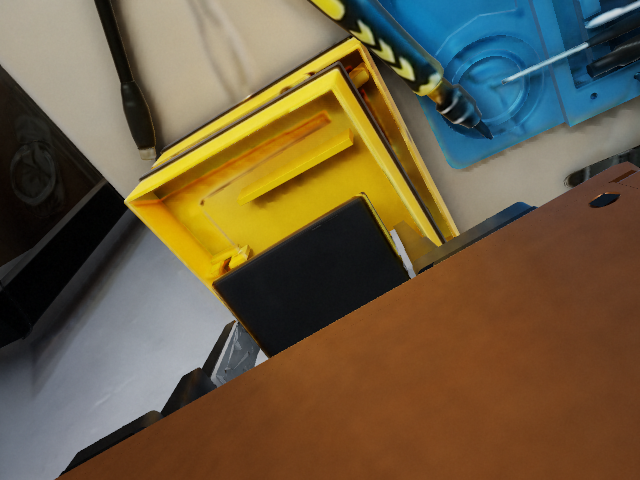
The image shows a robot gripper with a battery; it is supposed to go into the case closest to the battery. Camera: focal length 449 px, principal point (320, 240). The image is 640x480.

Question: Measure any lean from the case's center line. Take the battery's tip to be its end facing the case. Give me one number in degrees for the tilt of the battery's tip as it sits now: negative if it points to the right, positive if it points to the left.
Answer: +7°
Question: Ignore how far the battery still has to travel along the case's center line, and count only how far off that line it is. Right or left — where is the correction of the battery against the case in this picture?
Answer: Left
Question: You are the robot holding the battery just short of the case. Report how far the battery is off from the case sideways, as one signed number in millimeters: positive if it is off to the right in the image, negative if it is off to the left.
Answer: +6.6 mm
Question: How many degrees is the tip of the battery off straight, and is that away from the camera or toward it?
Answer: 13°, away from the camera
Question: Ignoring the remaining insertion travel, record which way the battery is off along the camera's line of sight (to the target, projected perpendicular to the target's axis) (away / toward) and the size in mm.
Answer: Away, 3.7 mm
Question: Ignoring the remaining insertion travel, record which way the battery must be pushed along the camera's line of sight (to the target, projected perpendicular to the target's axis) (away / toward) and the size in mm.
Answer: Toward, 3.7 mm
